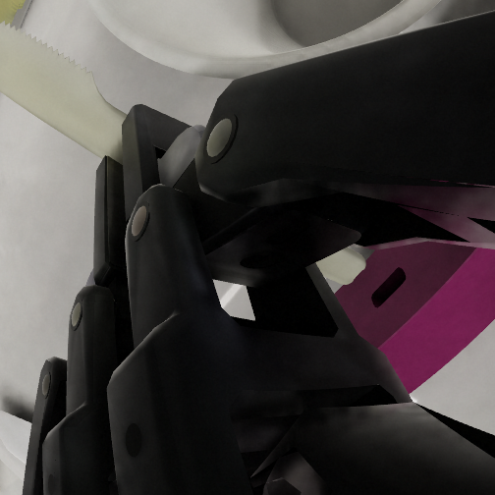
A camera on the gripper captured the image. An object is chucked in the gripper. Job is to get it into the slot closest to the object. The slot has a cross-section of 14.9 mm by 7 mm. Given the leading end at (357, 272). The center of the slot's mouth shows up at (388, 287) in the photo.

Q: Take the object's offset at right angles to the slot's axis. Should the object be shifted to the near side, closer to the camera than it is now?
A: No
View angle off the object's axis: 55 degrees
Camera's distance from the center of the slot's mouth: 13.4 cm
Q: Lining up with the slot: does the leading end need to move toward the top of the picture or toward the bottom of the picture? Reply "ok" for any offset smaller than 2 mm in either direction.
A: ok
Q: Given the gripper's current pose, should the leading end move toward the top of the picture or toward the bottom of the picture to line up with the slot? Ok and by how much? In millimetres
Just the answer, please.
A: 0 mm
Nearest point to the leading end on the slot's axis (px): (350, 269)
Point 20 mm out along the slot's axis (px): (343, 265)
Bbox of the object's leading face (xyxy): [346, 259, 368, 286]
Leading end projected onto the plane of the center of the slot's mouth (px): (395, 291)
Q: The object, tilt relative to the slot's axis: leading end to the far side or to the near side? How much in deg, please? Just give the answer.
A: 1 degree to the near side
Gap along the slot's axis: 17 mm
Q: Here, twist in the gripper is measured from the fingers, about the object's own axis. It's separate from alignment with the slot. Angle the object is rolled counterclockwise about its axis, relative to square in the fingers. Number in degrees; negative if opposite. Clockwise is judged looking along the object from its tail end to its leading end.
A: 0
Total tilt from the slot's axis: 1 degree
